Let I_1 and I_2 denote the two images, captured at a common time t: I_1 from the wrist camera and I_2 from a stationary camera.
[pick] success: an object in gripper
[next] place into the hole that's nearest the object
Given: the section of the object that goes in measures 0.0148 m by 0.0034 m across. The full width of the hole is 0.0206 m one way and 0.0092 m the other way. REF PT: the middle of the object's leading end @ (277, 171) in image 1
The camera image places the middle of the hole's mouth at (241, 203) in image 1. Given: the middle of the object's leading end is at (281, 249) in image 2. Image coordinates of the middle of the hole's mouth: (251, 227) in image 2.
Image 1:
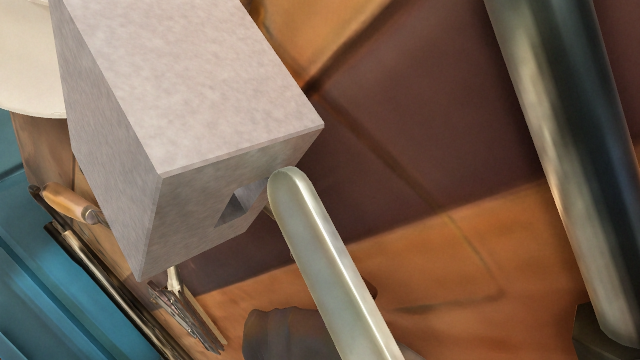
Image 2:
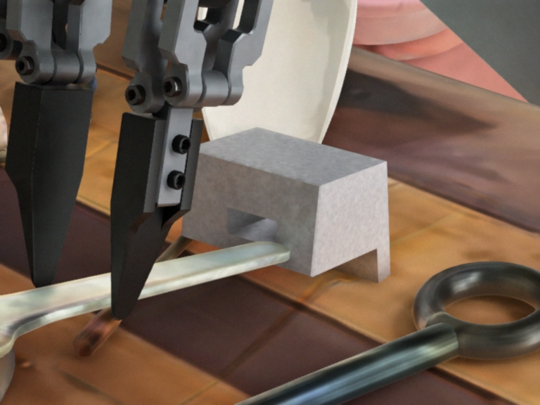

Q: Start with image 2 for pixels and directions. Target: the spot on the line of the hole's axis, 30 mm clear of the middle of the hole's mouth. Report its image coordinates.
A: (197, 247)

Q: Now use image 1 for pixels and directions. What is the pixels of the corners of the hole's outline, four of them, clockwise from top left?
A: (235, 189), (273, 174), (245, 214), (212, 229)

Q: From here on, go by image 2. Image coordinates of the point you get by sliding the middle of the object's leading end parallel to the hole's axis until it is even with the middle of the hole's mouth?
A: (282, 248)

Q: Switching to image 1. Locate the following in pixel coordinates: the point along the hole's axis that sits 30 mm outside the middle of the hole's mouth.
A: (312, 322)

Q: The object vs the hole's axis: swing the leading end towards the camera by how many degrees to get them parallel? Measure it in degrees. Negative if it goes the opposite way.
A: -2

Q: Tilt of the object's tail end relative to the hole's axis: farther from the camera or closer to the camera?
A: Farther

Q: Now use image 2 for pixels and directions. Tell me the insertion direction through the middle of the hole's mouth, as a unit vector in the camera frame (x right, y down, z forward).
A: [0.56, -0.21, 0.80]

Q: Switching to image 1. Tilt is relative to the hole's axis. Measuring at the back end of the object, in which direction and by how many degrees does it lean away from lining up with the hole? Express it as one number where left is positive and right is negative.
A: +6°

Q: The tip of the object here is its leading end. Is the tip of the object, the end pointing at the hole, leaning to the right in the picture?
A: Yes

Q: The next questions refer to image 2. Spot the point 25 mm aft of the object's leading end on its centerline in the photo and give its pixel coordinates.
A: (233, 260)

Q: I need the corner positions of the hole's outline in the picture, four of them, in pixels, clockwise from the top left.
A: (227, 206), (277, 221), (275, 248), (225, 232)

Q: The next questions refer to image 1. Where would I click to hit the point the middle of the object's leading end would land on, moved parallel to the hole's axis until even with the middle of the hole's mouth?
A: (275, 168)

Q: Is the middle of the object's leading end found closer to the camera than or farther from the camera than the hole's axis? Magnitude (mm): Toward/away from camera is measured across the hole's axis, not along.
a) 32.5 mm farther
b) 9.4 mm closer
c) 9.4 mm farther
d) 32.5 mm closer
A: b

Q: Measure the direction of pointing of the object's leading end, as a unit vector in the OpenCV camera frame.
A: [-0.46, -0.87, 0.18]
